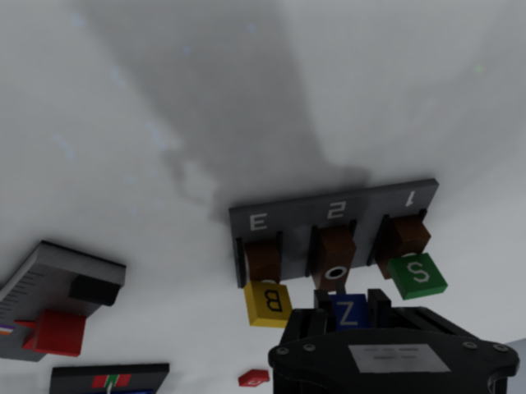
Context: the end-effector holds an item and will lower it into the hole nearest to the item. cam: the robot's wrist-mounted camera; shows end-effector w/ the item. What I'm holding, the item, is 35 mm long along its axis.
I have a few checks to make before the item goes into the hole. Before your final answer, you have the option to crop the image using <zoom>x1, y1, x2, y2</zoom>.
<zoom>280, 230, 380, 330</zoom>
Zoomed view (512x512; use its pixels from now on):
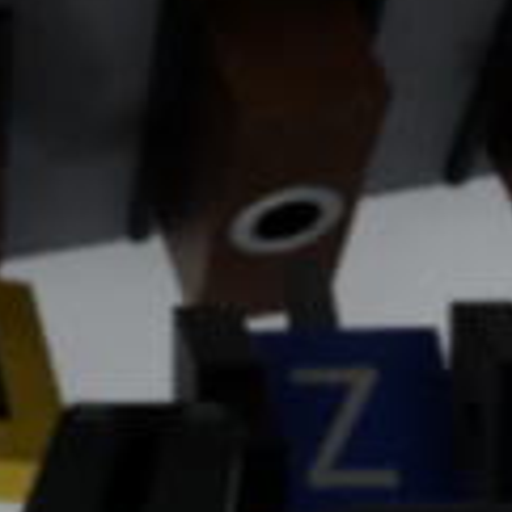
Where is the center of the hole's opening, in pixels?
(286, 220)
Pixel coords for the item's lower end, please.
(302, 264)
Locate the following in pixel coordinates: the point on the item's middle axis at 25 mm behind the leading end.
(339, 461)
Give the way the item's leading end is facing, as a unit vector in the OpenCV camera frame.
[-0.01, -0.71, 0.71]
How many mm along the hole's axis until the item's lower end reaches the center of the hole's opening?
5.0 mm
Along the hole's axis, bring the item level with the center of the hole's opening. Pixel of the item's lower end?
(288, 228)
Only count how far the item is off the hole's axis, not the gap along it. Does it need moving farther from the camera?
No.
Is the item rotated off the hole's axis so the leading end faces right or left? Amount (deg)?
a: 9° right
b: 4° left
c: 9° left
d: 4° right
a
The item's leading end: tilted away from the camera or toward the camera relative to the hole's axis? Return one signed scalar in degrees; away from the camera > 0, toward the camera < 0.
4
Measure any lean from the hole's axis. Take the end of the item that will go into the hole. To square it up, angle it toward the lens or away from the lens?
Toward the lens
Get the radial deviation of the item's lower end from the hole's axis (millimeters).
2.1 mm
